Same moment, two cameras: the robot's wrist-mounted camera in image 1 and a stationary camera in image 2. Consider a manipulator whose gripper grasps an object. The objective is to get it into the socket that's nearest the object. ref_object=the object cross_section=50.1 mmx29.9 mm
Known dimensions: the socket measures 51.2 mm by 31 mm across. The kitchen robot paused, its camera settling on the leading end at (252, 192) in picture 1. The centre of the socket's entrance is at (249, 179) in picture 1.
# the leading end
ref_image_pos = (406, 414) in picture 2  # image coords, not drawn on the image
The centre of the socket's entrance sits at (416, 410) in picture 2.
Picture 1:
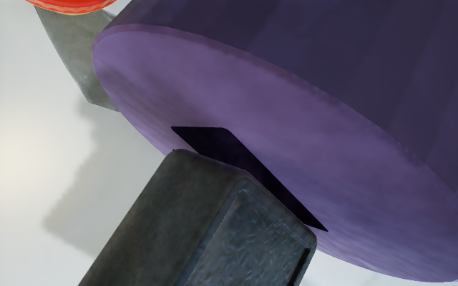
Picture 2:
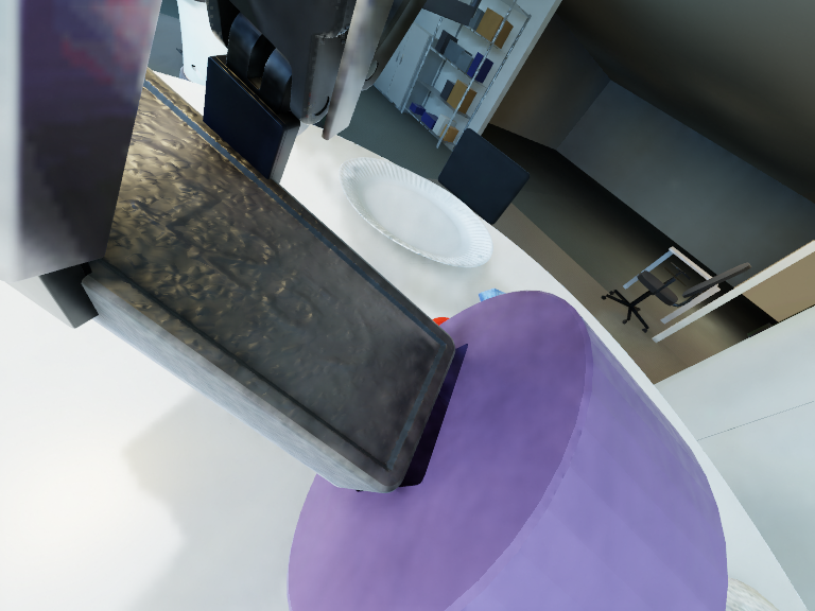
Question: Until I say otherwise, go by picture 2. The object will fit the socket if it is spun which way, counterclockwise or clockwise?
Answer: counterclockwise
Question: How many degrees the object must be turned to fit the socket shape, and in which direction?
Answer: 8.2° counterclockwise
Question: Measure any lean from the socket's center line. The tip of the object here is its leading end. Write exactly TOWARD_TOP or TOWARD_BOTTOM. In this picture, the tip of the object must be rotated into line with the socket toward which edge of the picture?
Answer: TOWARD_BOTTOM
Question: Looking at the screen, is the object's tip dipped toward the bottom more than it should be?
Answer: No
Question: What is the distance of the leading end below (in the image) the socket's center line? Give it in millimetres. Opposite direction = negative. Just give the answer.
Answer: 3.1
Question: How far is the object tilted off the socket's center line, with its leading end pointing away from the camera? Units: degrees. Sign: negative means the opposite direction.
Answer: -0.4
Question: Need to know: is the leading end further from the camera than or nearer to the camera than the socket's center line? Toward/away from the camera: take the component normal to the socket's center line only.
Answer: nearer
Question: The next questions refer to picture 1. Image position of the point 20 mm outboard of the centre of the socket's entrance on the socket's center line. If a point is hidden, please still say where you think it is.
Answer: (214, 237)
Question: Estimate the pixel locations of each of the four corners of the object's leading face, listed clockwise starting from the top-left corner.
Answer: (177, 143), (245, 166), (321, 238), (256, 207)
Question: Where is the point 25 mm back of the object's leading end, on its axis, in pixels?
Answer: (209, 266)
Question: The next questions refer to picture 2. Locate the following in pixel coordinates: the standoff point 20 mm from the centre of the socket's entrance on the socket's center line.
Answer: (373, 369)
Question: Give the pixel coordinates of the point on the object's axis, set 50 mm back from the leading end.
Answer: (277, 313)
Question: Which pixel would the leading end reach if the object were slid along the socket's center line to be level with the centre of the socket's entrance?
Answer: (412, 419)
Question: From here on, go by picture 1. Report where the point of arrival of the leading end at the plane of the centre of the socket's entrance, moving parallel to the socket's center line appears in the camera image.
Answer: (255, 186)
